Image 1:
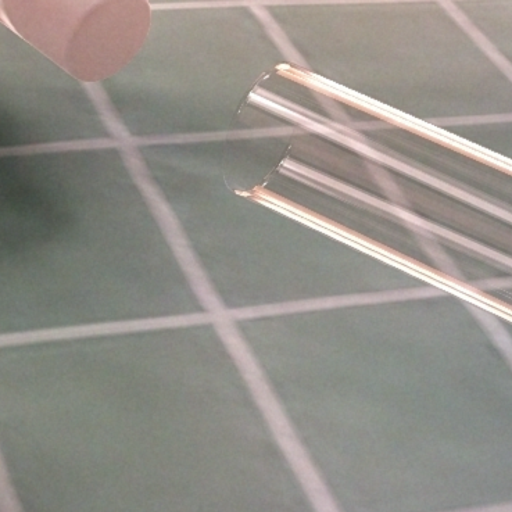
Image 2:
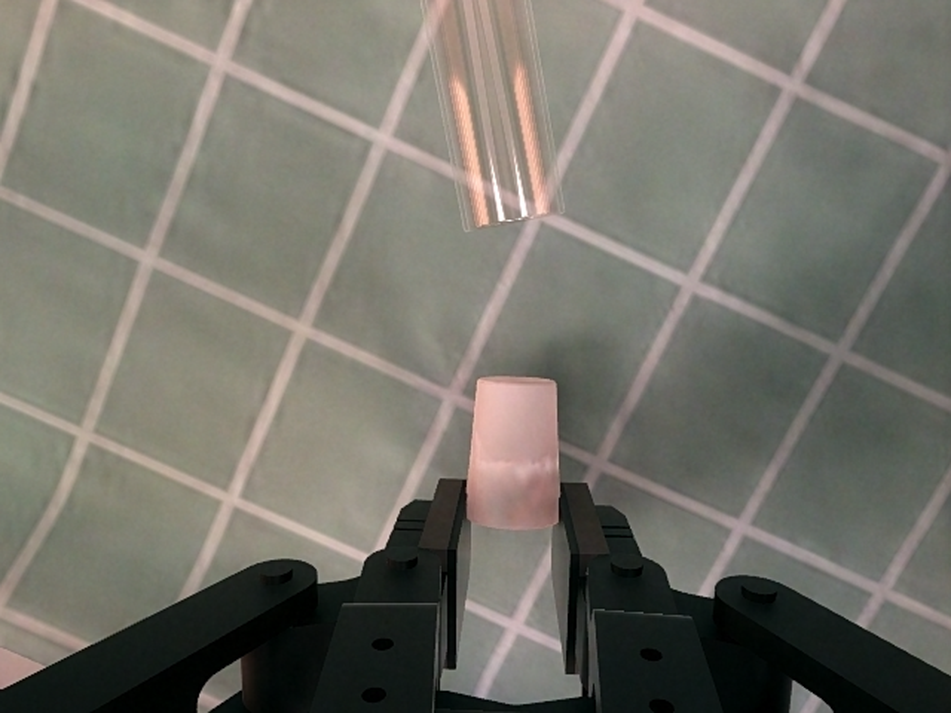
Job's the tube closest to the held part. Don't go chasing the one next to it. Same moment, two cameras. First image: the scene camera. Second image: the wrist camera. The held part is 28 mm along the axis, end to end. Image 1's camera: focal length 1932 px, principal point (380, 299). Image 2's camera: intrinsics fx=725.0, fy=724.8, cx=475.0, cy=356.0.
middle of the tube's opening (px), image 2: (514, 222)
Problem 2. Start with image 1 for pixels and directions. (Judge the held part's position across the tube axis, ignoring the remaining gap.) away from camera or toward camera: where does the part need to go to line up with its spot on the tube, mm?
toward camera, 4.3 mm
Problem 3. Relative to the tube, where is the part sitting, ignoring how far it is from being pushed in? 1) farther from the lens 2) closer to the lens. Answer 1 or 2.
1
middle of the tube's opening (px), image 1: (263, 127)
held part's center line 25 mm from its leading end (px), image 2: (512, 502)
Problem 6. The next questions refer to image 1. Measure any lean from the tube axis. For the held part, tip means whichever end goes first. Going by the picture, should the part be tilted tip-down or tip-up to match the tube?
tip-up
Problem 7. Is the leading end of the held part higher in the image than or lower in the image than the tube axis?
higher
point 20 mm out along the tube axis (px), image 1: (148, 75)
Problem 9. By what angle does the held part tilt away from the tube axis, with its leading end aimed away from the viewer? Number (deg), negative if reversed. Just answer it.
-5.8
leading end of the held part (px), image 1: (111, 38)
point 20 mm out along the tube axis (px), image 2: (532, 323)
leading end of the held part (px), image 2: (516, 379)
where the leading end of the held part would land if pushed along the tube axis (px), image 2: (488, 227)
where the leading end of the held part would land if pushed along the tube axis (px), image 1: (283, 115)
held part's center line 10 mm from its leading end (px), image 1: (69, 2)
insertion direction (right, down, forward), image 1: [0.84, 0.40, -0.36]
